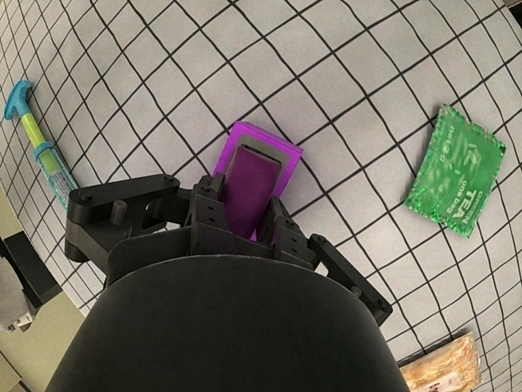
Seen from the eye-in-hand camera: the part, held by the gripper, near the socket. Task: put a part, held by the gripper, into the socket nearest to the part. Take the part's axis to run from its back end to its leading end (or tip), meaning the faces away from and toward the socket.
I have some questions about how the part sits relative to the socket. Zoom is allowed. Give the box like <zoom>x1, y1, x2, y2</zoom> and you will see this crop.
<zoom>180, 110, 330, 260</zoom>
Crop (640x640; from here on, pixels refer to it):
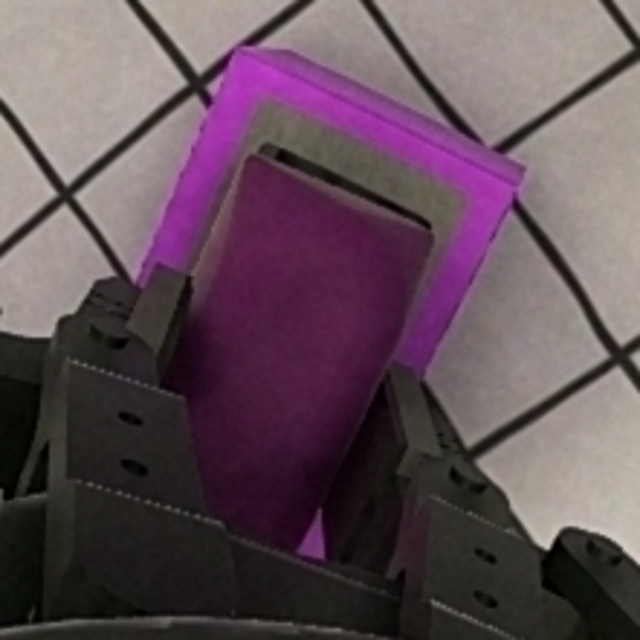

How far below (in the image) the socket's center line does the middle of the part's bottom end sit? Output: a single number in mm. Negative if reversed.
-0.7

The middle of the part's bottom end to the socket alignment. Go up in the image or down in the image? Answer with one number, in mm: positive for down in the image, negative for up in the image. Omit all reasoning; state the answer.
0.7

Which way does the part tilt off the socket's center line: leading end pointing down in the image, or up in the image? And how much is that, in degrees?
0°

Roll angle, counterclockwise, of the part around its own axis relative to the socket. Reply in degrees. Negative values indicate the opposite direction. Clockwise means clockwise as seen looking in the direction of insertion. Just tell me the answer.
1

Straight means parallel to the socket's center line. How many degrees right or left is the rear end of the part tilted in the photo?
16° right.
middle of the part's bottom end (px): (258, 359)
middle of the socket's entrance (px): (272, 347)
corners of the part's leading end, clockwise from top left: (246, 147), (422, 224), (270, 554), (102, 488)
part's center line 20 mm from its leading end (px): (260, 393)
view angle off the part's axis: 14°
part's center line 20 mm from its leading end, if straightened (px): (224, 392)
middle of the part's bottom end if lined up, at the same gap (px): (255, 364)
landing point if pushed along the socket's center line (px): (275, 343)
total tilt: 16°
